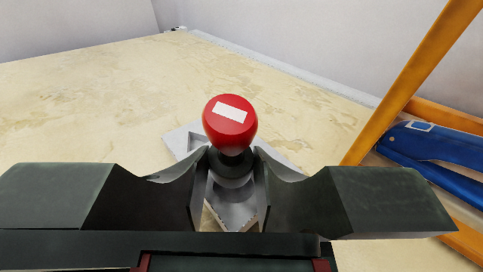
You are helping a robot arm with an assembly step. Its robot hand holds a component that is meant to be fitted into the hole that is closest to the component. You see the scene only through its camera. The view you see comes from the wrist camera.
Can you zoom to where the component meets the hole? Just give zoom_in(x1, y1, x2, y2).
zoom_in(160, 60, 340, 240)
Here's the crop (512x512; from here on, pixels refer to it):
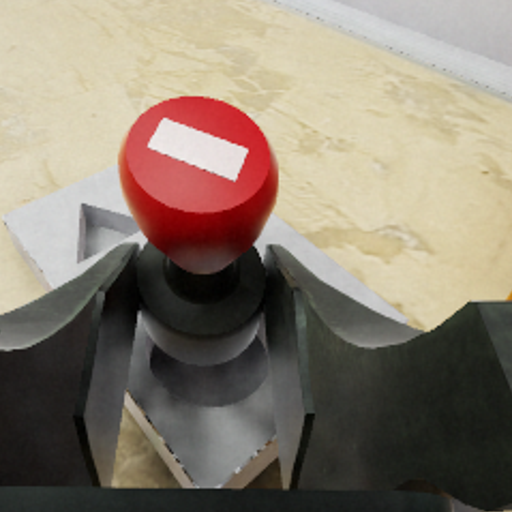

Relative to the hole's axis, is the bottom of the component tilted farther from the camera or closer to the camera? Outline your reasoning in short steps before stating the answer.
If it were straight, the component would be seen about 36° from end-on
It's seen about 24° from end-on
Its back end leans 36 - 24 = 12° closer to the camera, so its bottom points farther from the camera
=> Farther

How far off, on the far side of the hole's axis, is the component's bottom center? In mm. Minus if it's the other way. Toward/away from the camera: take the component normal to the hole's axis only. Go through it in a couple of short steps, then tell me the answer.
Bottom at [200, 305], hole at [208, 344]
Gap along the axis ≈ 6.8 mm
Pushed straight in, it lands at [201, 318]
Its miss has a component of 26.8 px farther from the camera
Scale that way ≈ 2.73 px/mm
Offset = 26.8 / 2.73 = 9.8 mm
=> 9.8
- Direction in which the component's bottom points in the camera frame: [-0.02, 0.57, 0.82]
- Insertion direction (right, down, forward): [-0.01, 0.72, 0.70]
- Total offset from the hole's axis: 10.0 mm
